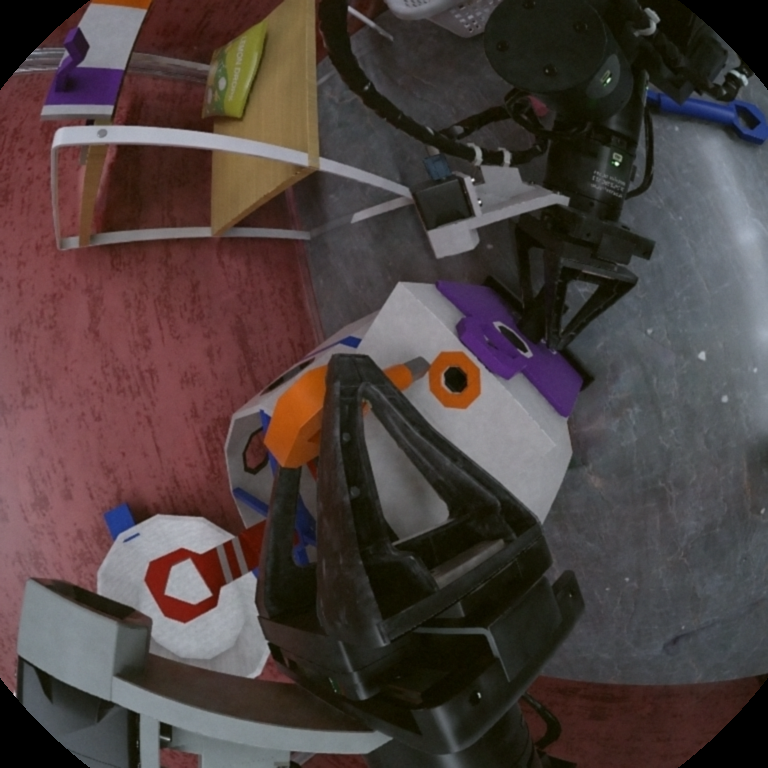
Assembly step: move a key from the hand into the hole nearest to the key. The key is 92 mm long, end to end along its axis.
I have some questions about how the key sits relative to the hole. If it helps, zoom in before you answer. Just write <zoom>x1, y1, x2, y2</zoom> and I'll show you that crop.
<zoom>380, 310, 480, 410</zoom>
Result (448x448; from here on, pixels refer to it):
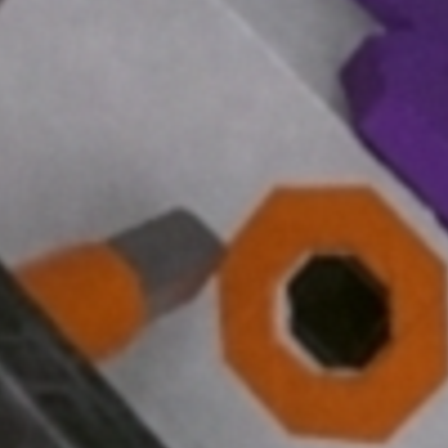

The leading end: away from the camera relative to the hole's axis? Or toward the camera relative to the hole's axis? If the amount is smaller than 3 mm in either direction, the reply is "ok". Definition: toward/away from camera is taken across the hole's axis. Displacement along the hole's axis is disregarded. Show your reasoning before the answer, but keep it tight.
Leading end at (200, 246), hole at (330, 315)
Gap along the axis ≈ 15.6 mm
Pushed straight in, it lands at (264, 226)
Its miss has a component of 29.7 px away from the camera
Scale that way ≈ 6.98 px/mm
Offset = 29.7 / 6.98 = 4.3 mm
So: away

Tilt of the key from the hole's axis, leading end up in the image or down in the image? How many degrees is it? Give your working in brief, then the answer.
Leading end at (200, 246)
20 mm back along its center line: (105, 292)
If it were straight, that would be at (101, 277)
The difference has a component of 15.3 px down in the image
At about 9.49 px/mm, that's 15.3 / 9.49 = 1.6 mm
Its rear end leans asin(1.6 / 20) = 5° that way, so its leading end points up in the image
So: up, 5°
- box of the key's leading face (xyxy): [165, 206, 236, 286]
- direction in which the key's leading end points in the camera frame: [0.60, -0.29, 0.75]
